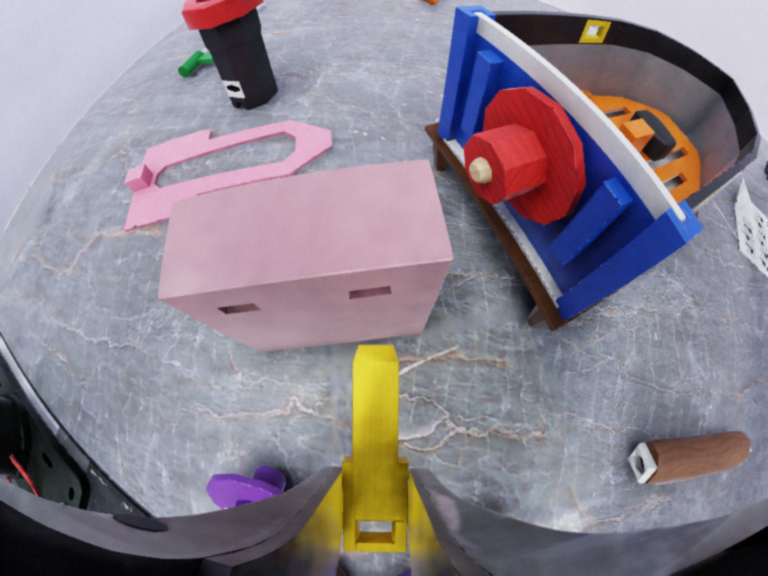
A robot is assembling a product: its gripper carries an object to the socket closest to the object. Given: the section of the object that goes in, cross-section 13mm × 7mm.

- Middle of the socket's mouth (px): (369, 292)
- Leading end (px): (376, 345)
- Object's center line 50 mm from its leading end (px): (375, 507)
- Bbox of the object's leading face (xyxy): [356, 344, 395, 345]
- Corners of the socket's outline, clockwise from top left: (347, 291), (391, 285), (391, 293), (349, 299)
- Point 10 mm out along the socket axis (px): (373, 323)
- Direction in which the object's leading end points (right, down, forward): [0.01, -0.98, 0.22]
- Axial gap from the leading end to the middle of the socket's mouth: 17.7 mm
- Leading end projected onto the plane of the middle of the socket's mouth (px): (369, 288)
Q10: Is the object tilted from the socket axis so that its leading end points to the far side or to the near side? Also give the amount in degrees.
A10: Near side, 7.6°
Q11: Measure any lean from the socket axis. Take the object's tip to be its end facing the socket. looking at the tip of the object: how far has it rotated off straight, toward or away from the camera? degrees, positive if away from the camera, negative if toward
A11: -7.6°
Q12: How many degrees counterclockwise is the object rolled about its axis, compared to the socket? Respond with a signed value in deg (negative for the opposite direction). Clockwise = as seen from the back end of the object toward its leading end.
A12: +0.7
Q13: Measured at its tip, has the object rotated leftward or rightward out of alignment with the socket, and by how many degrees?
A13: Rightward, 7.6°
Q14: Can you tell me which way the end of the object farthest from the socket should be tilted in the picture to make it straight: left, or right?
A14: Right
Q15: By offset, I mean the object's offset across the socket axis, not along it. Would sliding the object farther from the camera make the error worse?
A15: No
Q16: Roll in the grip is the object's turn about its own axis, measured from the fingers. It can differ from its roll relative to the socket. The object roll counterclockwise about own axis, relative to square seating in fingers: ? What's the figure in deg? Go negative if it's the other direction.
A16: +0.3
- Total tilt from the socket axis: 10.7°
